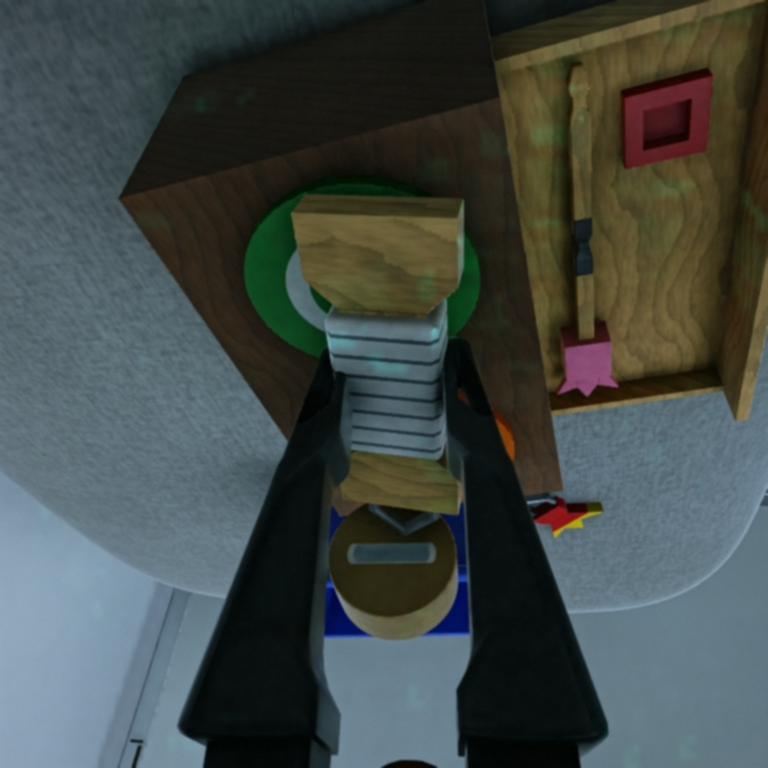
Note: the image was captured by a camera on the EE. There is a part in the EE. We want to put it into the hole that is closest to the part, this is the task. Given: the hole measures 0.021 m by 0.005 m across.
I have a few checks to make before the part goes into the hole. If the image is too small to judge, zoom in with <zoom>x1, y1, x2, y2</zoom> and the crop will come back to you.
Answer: <zoom>290, 370, 570, 650</zoom>
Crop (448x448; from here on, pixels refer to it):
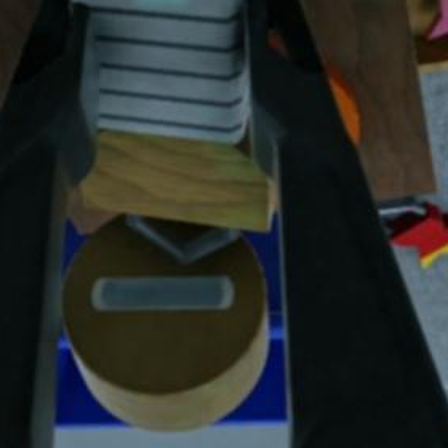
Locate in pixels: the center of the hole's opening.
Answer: [162, 293]
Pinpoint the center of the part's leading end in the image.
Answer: [185, 260]
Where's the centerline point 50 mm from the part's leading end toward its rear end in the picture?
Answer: [166, 42]
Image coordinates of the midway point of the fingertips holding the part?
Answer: [162, 3]
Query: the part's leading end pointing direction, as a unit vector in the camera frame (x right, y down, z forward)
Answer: [0.08, 0.76, 0.65]
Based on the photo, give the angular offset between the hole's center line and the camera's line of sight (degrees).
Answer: 26°
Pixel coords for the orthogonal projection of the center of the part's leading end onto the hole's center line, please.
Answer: [161, 289]
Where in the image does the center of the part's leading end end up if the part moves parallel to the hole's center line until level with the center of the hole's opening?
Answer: [186, 263]
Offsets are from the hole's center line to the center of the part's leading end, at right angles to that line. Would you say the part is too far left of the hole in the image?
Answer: No
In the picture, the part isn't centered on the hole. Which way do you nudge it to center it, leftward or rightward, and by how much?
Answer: Leftward, 5.0 mm
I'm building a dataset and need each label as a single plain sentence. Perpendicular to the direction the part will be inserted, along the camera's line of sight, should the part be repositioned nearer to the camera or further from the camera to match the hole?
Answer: It should be repositioned nearer to the camera.
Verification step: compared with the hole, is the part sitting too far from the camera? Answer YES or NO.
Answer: YES
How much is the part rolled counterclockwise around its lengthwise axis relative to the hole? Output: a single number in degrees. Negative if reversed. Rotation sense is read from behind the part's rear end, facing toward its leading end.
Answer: -10
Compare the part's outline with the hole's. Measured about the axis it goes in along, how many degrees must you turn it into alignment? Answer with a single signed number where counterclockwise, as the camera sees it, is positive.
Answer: +10 degrees
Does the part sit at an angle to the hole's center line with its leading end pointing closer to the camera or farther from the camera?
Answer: closer
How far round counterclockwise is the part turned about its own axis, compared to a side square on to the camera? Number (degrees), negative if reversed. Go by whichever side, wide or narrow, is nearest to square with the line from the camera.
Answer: -16
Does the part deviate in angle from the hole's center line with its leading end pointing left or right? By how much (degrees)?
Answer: left, 4°
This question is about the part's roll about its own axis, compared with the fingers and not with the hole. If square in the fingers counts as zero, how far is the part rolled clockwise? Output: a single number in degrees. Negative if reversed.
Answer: 11
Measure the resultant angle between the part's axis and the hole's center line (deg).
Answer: 10°
